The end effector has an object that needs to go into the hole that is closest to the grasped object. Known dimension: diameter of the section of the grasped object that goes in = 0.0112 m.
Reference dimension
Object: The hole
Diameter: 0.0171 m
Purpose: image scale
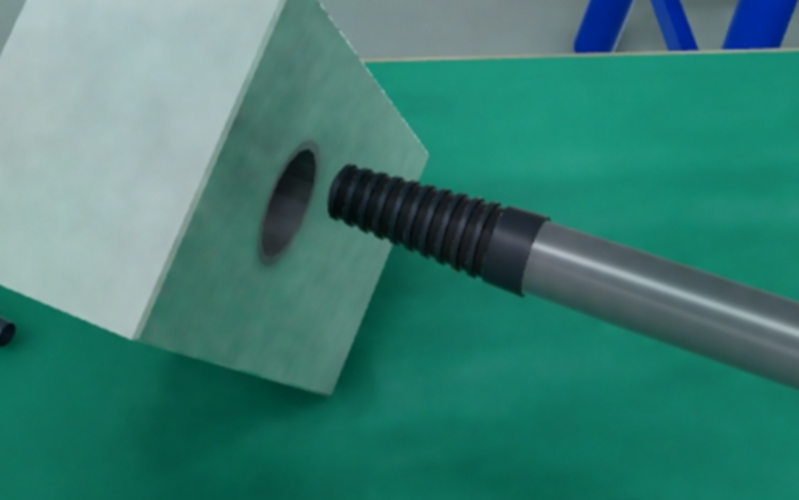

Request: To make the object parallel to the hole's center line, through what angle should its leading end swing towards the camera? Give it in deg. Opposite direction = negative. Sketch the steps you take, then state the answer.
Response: If it were straight, the object would be seen about 73° from end-on
It's seen about 71° from end-on
Its rear end leans 73 - 71 = 2° closer to the camera, so its leading end points farther from the camera
So: 2
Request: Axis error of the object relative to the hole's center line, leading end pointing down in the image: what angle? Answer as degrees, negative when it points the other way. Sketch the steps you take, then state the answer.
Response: Leading end at x=336, y=189
50 mm back along its center line: x=666, y=301
If it were straight, that would be at x=663, y=312
The difference has a component of 10.9 px up in the image
At about 7.33 px/mm, that's 10.9 / 7.33 = 1.5 mm
Its rear end leans asin(1.5 / 50) = 2° that way, so its leading end points down in the image
So: 2
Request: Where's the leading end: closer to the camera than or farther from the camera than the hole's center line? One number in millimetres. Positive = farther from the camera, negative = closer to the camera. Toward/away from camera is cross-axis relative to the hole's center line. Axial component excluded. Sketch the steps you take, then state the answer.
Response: Leading end at x=336, y=189, hole at x=289, y=203
Gap along the axis ≈ 7.7 mm
Pushed straight in, it lands at x=289, y=171
Its miss has a component of 11.5 px closer to the camera
Scale that way ≈ 2.17 px/mm
Offset = 11.5 / 2.17 = 5.3 mm
So: -5.3
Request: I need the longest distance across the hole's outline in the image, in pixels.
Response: 114 px
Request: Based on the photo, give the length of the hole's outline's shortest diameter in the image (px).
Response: 36 px
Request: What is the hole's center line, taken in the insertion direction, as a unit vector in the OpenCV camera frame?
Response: [-0.91, -0.33, 0.23]
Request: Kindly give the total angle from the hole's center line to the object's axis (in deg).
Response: 3 deg
